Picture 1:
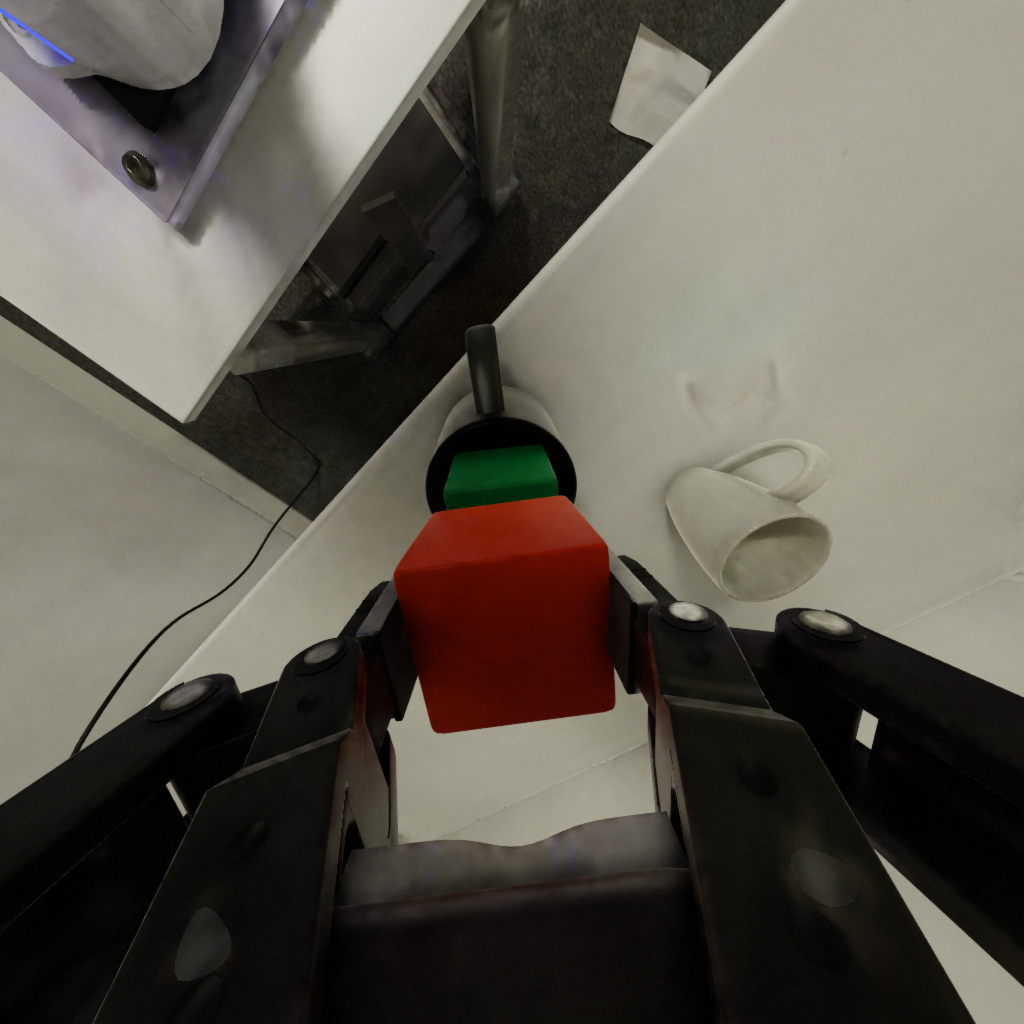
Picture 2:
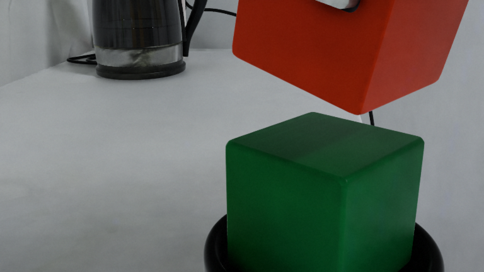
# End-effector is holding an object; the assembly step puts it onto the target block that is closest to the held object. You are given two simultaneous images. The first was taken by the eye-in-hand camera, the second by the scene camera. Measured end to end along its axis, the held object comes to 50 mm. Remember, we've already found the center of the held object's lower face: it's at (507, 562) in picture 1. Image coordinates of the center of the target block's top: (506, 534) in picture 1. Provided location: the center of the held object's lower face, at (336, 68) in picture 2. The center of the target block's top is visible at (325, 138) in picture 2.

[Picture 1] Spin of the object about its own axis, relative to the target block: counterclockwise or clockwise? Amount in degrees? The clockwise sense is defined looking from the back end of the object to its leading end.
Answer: Counterclockwise, 1°
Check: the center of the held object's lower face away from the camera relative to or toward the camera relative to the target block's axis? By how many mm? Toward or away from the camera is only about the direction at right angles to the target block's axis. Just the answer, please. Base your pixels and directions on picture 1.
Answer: Toward, 3 mm
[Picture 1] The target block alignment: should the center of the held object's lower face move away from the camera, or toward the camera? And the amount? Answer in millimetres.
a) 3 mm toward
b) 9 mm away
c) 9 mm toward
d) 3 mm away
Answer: d
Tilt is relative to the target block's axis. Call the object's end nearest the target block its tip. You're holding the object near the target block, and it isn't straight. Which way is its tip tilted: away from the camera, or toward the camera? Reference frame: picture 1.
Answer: away
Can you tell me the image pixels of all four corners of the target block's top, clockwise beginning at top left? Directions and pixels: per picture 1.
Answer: (441, 492), (558, 479), (560, 569), (461, 580)
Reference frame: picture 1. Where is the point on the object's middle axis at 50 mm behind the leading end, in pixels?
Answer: (513, 649)
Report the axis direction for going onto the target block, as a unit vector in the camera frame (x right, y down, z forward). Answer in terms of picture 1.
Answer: [-0.05, -0.50, 0.87]
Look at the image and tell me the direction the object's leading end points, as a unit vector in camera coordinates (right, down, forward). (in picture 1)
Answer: [-0.04, -0.28, 0.96]
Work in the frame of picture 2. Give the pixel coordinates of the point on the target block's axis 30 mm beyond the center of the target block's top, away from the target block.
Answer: (328, 51)
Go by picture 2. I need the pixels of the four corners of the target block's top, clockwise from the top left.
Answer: (223, 140), (311, 109), (427, 136), (344, 180)
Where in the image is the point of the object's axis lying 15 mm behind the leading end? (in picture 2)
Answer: (347, 23)
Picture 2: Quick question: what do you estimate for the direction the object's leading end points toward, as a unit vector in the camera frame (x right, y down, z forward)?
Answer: [-0.14, 0.86, 0.49]
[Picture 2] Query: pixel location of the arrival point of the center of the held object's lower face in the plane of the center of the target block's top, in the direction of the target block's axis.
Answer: (332, 140)
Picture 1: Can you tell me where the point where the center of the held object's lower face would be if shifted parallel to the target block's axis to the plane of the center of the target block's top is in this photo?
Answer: (505, 528)
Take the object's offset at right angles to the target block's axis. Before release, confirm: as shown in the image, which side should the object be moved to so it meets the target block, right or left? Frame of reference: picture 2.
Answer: Left
